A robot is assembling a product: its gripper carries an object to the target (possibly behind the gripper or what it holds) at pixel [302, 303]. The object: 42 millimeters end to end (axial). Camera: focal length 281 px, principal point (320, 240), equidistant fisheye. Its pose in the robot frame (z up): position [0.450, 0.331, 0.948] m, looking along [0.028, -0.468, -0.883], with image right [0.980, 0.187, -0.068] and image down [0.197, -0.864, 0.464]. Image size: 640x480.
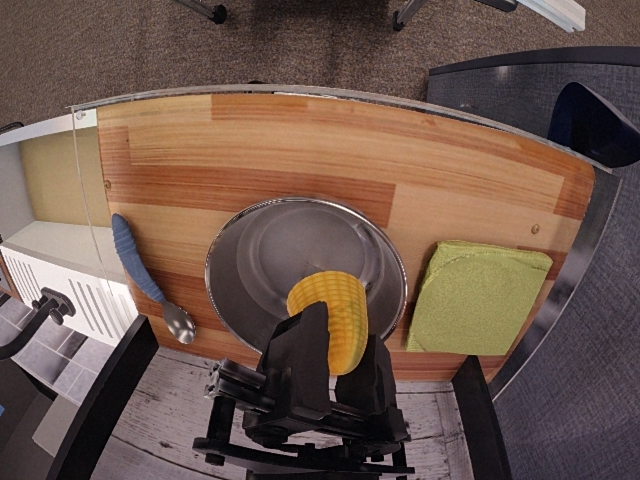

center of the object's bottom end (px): (326, 302)
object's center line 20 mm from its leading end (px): (333, 332)
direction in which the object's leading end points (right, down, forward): [-0.13, -0.53, 0.84]
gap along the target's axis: 7 mm
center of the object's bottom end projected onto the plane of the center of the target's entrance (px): (327, 293)
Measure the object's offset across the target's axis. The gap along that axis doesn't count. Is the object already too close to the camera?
Yes
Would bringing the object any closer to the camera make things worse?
Yes
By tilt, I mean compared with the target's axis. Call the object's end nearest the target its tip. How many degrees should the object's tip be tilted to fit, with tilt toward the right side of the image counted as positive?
12°
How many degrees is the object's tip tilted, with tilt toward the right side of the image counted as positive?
-12°
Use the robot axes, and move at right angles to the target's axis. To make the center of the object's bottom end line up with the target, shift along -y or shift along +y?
-y
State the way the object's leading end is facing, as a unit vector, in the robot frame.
[-0.21, 0.04, -0.98]
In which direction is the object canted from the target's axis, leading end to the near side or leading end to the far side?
near side
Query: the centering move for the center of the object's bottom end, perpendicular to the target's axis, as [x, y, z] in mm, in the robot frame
[-11.8, -9.7, 0.0]
